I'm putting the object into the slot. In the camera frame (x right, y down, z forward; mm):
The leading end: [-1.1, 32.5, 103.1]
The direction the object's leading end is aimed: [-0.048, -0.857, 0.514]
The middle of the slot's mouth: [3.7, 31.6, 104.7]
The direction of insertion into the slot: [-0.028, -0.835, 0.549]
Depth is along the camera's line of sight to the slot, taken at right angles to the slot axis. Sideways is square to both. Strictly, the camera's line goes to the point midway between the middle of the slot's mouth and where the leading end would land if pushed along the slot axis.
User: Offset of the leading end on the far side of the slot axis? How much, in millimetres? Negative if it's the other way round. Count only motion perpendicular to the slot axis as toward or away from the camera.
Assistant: -0.9

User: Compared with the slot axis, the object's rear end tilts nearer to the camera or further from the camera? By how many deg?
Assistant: 2° further

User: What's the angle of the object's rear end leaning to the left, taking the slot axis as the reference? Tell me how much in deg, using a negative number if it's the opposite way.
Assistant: -1

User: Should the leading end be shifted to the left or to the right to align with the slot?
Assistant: right
